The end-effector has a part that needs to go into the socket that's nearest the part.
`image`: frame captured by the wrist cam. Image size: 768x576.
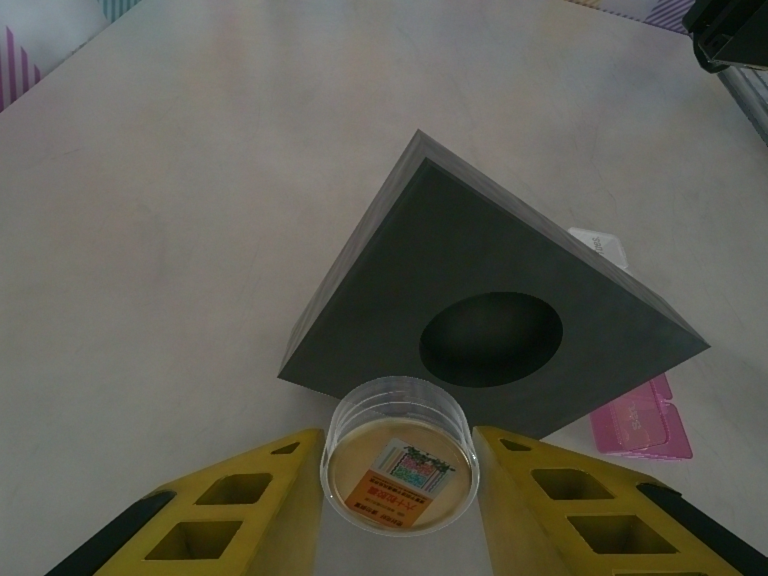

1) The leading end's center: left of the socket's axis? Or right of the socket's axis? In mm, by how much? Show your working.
Leading end at (398, 435), socket at (488, 345)
Gap along the axis ≈ 16.0 mm
Pushed straight in, it lands at (397, 386)
Its miss has a component of 96.1 px left
Scale that way ≈ 3.35 px/mm
Offset = 96.1 / 3.35 = 28.7 mm
=> 28.7 mm left
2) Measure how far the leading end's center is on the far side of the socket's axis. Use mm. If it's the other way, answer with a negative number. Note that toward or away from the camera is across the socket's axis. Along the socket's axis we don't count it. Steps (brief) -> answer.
Leading end at (398, 435), socket at (488, 345)
Gap along the axis ≈ 16.0 mm
Pushed straight in, it lands at (397, 386)
Its miss has a component of 30.2 px farther from the camera
Scale that way ≈ 2.09 px/mm
Offset = 30.2 / 2.09 = 14.4 mm
=> 14.4
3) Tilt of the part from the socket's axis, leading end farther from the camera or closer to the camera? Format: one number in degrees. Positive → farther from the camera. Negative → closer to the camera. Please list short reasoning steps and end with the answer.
If it were straight, the part would be seen about 62° from end-on
It's seen about 42° from end-on
Its tail end leans 62 - 42 = 20° closer to the camera, so its leading end points farther from the camera
=> 20
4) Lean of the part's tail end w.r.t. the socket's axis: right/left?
right
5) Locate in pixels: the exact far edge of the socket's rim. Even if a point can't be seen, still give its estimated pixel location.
(489, 387)
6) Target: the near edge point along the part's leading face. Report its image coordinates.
(385, 376)
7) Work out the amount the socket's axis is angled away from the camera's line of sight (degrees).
50
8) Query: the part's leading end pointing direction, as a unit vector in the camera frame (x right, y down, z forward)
[0.04, -0.31, 0.95]
